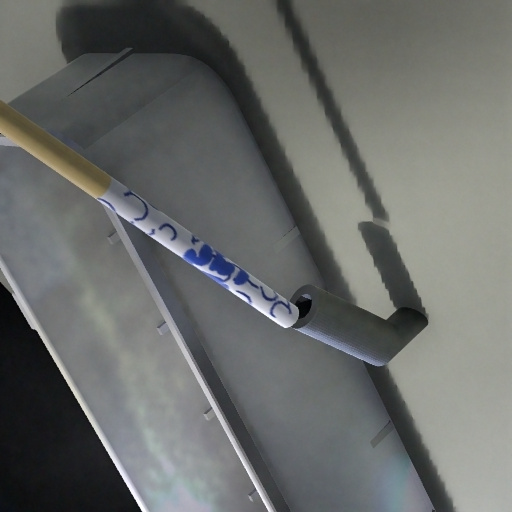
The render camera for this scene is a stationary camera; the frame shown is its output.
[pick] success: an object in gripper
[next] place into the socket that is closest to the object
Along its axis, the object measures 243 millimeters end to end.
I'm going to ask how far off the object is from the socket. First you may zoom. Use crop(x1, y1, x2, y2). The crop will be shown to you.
crop(190, 260, 330, 400)
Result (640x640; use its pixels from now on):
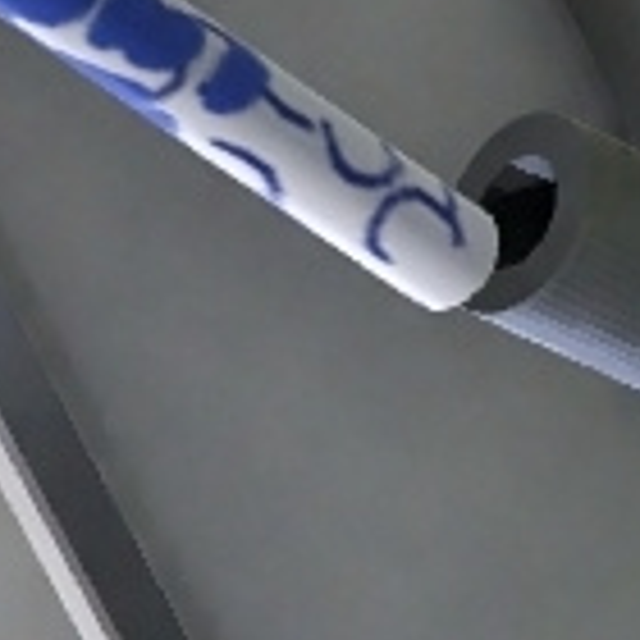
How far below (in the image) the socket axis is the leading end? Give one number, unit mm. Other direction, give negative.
4.5
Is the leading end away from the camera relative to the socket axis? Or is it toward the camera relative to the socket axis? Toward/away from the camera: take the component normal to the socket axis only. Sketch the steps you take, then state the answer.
Leading end at [465, 266], socket at [515, 212]
Gap along the axis ≈ 6.8 mm
Pushed straight in, it lands at [542, 302]
Its miss has a component of 62.1 px toward the camera
Scale that way ≈ 9.53 px/mm
Offset = 62.1 / 9.53 = 6.5 mm
Final answer: Toward
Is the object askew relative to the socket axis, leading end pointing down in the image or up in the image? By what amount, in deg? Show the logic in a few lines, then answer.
Leading end at [465, 266]
30 mm back along its center line: [136, 38]
If it were straight, that would be at [108, 103]
The difference has a component of 70.2 px up in the image
At about 16.38 px/mm, that's 70.2 / 16.38 = 4.3 mm
Its rear end leans asin(4.3 / 30) = 8° that way, so its leading end points down in the image
Final answer: Down, 8°
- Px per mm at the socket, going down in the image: 15.5
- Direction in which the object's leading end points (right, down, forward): [0.68, 0.48, 0.55]
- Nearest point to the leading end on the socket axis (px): [438, 176]
